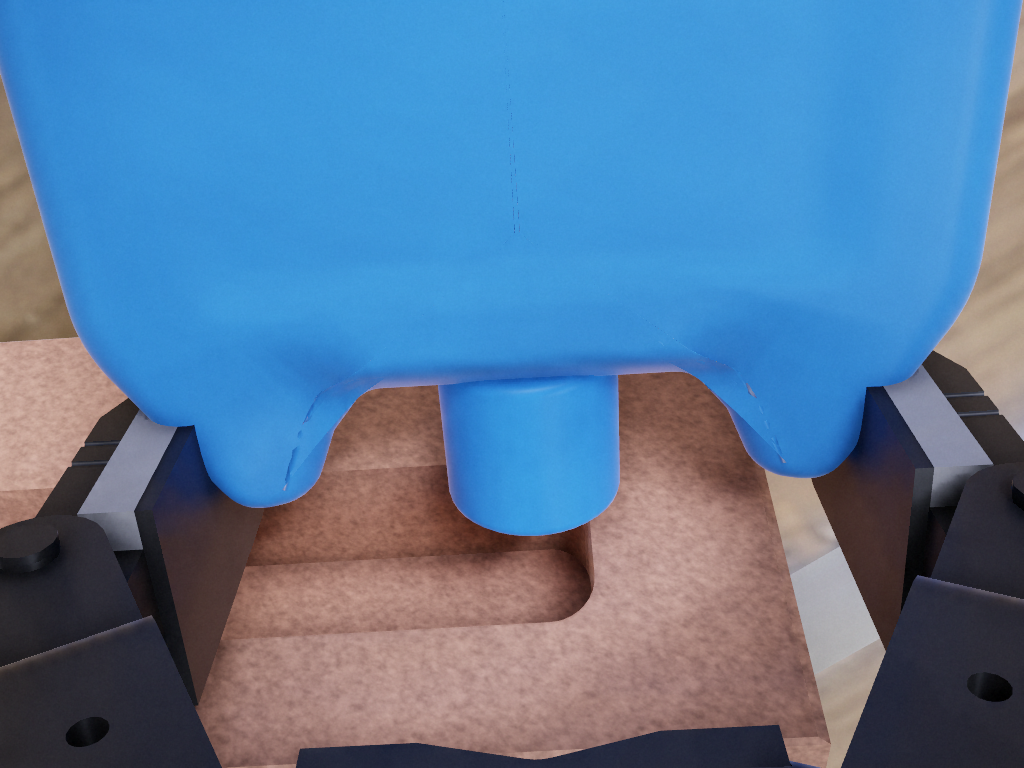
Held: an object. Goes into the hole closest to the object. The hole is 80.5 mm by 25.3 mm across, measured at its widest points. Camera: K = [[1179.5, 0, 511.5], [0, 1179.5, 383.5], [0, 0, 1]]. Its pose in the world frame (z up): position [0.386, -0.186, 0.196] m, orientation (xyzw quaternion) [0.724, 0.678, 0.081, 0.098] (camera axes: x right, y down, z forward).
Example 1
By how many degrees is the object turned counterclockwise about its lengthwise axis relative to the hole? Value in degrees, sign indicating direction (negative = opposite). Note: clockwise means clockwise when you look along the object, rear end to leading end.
0

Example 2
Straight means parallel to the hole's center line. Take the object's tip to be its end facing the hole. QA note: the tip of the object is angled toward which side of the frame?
Left

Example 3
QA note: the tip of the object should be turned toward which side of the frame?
Right

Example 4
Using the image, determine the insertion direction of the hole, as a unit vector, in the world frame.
[0.88, 0.00, -0.47]

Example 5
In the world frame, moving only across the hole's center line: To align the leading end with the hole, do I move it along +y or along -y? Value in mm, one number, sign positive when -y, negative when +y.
+34.0

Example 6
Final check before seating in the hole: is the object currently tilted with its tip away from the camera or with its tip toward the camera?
It is tilted with its tip 11° toward the camera.

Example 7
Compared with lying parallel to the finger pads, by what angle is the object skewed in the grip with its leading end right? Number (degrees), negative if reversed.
0

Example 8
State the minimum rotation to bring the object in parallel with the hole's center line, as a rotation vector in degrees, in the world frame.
[0, 12, 1]

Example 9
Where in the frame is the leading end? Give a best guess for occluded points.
(534, 487)

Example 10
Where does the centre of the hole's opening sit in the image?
(256, 551)

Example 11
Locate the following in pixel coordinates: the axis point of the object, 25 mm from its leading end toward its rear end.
(523, 290)

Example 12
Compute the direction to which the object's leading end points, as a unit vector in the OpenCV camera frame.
[0.06, 0.86, 0.51]

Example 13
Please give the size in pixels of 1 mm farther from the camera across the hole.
6.3

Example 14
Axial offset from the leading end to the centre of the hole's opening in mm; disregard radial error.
9.0 mm

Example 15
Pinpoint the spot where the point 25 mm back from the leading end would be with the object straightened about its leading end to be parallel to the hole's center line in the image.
(520, 317)

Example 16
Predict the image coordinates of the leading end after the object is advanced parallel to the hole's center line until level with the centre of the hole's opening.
(538, 538)
